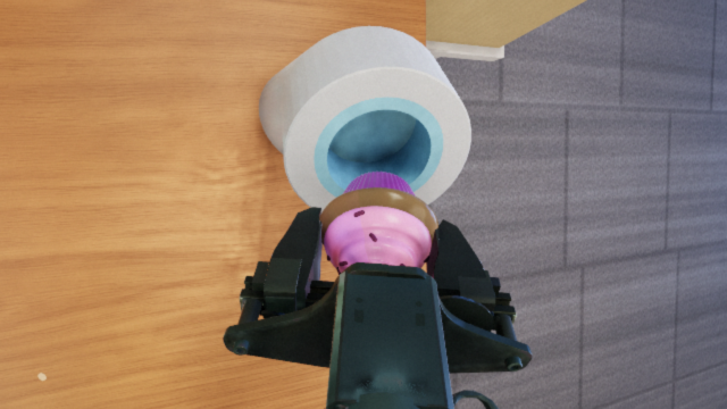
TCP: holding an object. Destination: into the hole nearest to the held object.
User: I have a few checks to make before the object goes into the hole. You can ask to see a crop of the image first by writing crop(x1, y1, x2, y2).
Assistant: crop(270, 100, 530, 360)
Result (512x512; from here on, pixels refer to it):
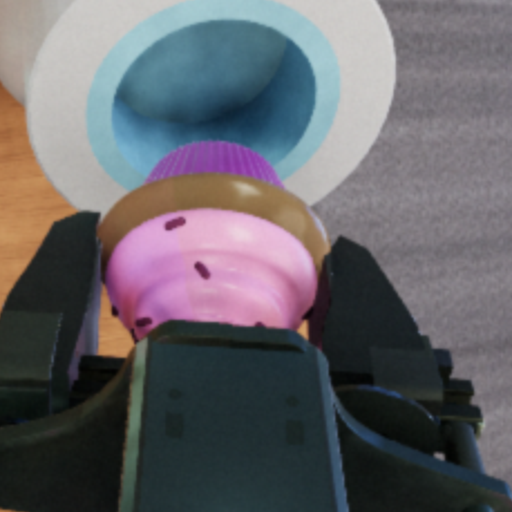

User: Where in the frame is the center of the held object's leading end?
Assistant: (213, 185)

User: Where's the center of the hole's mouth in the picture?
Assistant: (215, 111)

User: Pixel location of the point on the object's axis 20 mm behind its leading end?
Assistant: (212, 248)

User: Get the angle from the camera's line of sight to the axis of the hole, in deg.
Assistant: 38.1°

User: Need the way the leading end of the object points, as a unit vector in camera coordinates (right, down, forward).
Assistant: [0.04, -0.72, 0.70]

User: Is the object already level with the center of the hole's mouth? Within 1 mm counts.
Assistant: no

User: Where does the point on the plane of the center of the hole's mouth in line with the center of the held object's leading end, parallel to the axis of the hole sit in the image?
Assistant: (197, 126)

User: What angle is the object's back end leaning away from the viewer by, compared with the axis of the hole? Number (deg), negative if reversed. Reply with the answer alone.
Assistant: 0.3

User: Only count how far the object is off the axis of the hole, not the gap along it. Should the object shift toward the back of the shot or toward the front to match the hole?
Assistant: Toward the front

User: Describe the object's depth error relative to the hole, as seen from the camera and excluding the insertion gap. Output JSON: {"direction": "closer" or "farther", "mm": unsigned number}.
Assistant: {"direction": "farther", "mm": 3.1}

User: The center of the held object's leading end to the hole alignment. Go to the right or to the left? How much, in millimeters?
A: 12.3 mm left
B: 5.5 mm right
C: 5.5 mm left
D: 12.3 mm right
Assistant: B

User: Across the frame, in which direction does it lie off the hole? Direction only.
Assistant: left

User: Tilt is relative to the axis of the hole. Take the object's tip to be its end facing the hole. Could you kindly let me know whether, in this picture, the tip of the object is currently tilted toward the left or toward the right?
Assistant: The tip is tilted toward the right.

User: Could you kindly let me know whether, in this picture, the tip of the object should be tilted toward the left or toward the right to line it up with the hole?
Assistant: The tip should be tilted toward the left.
